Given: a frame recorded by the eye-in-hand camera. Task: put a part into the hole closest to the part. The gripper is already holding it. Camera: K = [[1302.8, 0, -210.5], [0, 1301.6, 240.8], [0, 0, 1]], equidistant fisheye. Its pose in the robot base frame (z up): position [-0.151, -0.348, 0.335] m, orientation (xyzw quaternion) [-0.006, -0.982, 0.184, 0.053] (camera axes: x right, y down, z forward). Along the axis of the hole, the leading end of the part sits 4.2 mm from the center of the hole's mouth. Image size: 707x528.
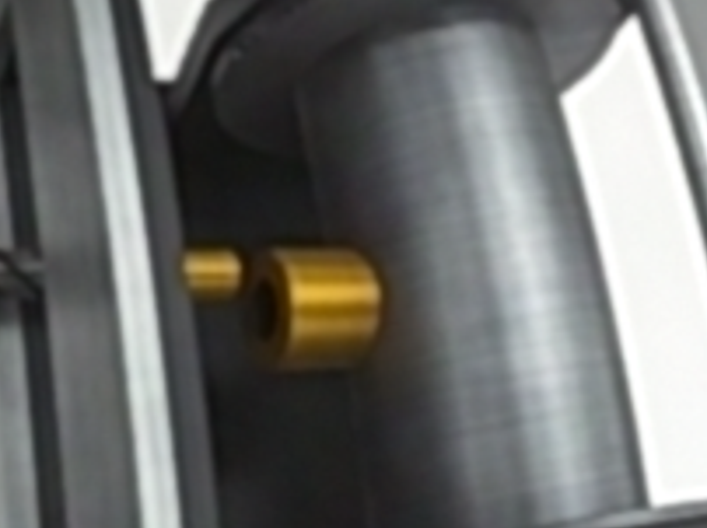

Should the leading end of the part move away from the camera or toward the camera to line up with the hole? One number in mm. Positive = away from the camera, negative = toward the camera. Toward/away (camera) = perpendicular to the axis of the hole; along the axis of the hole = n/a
-4
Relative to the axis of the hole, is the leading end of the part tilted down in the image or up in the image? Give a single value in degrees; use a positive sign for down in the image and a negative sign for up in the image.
0
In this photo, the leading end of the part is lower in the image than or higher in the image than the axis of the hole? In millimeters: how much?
6 mm higher
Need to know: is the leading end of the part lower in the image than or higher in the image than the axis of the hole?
Higher
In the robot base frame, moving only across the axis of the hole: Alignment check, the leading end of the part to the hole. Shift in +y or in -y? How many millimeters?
7 mm +y
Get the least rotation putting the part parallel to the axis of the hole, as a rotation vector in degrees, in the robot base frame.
[0, 0, 0]
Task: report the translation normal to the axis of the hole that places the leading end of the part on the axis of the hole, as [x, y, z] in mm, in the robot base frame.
[0.0, 7.0, 2.1]
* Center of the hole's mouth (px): (265, 310)
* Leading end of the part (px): (232, 274)
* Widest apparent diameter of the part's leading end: 47 px
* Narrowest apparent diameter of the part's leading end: 20 px
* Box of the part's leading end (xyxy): [222, 251, 242, 298]
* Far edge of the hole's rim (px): (253, 309)
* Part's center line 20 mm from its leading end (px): (123, 274)
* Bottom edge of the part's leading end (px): (232, 298)
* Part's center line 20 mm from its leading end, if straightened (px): (123, 275)
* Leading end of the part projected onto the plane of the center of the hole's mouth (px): (254, 274)
